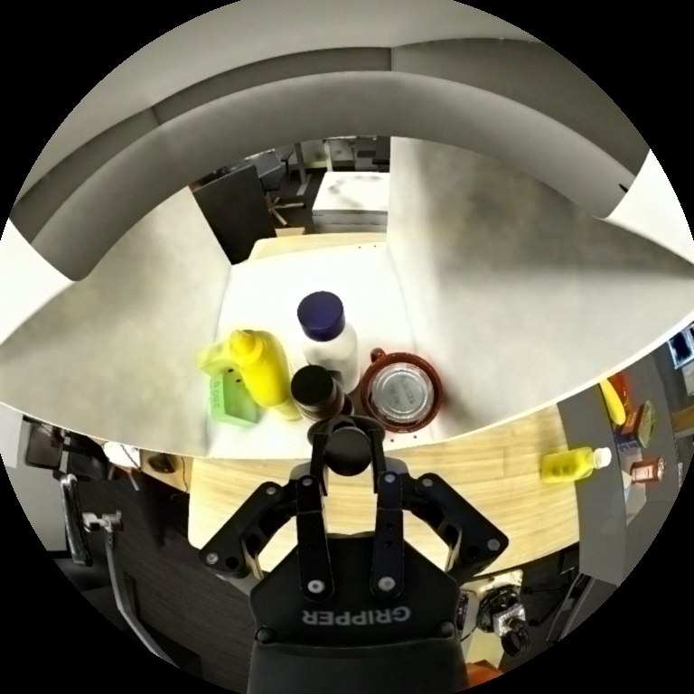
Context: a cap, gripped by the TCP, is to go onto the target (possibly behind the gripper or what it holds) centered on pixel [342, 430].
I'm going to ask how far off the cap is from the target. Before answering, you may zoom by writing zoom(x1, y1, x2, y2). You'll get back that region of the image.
zoom(300, 380, 420, 500)
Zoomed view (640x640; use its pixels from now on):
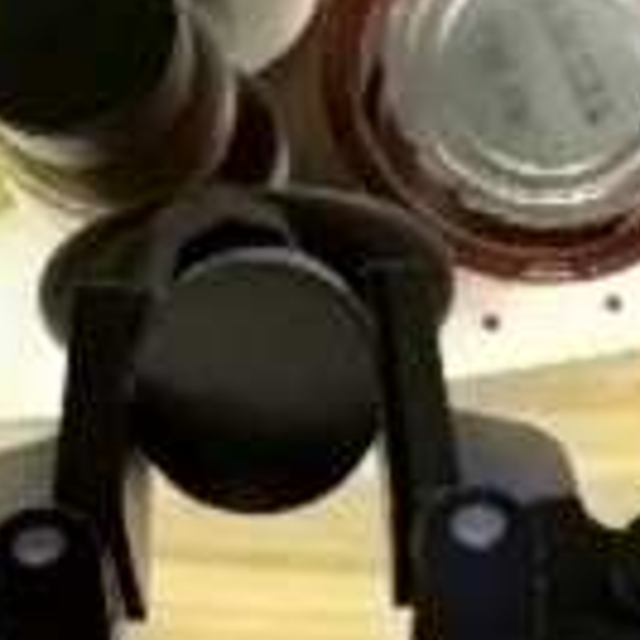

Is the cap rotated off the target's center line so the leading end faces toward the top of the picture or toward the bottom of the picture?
up

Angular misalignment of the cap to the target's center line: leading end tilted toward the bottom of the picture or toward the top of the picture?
up

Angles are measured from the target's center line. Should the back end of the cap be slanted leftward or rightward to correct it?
It should be slanted leftward.

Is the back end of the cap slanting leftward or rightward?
It slants rightward.

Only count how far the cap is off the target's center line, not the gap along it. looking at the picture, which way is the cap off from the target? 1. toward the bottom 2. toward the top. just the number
1

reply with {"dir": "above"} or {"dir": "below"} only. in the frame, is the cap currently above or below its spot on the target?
{"dir": "below"}
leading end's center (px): [258, 360]
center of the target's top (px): [225, 268]
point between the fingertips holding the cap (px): [257, 325]
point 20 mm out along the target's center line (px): [212, 249]
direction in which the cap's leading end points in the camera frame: [0.02, 0.29, 0.96]
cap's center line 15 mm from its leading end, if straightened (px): [251, 354]
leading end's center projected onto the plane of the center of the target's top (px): [261, 363]
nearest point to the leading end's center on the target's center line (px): [221, 263]
